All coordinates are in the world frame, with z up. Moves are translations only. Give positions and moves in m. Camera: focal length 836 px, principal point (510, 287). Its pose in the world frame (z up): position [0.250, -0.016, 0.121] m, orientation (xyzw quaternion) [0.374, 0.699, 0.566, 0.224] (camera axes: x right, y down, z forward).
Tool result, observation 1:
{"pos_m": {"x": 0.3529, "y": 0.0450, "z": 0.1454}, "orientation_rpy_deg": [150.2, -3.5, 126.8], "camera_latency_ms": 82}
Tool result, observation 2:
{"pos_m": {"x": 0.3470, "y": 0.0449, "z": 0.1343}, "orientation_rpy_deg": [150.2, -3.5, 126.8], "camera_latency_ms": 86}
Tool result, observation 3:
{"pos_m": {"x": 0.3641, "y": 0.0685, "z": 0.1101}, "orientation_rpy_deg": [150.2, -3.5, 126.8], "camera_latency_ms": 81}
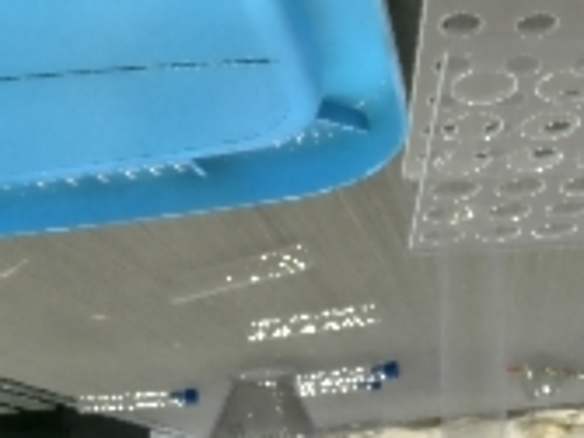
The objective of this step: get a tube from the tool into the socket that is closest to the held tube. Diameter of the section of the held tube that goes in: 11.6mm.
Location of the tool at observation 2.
{"x": 0.3470, "y": 0.0449, "z": 0.1343}

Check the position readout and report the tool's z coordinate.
0.1101 m

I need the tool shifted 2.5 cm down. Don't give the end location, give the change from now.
{"x": 0.0000, "y": 0.0000, "z": -0.0250}
